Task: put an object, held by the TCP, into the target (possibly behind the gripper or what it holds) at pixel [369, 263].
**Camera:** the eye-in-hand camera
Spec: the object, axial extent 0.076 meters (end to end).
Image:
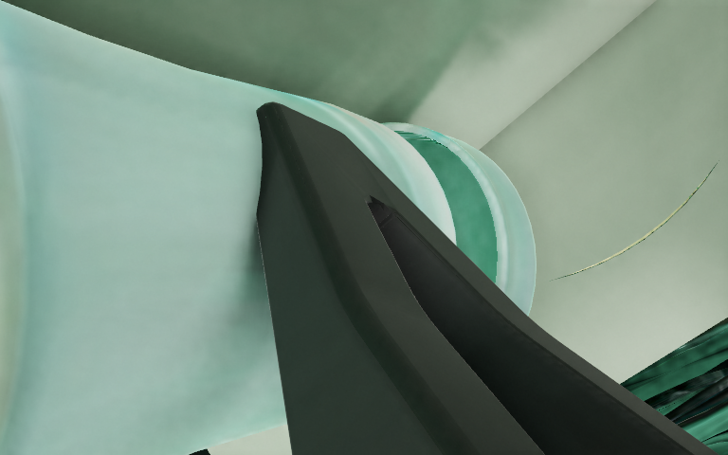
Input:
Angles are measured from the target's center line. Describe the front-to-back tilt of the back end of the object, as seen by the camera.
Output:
Leaning toward the camera

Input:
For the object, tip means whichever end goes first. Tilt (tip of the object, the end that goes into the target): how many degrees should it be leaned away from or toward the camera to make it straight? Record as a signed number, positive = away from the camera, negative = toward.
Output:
-7.4°

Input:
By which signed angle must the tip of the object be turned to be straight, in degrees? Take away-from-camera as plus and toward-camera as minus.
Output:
-7.4°

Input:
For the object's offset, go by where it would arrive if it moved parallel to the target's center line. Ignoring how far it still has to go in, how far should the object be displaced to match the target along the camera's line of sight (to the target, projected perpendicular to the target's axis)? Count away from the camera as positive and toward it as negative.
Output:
-2.3 mm

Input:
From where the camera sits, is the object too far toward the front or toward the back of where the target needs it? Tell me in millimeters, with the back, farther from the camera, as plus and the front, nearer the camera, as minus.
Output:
+2.3 mm

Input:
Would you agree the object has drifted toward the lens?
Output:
No

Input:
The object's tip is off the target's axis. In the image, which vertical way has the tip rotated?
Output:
Up
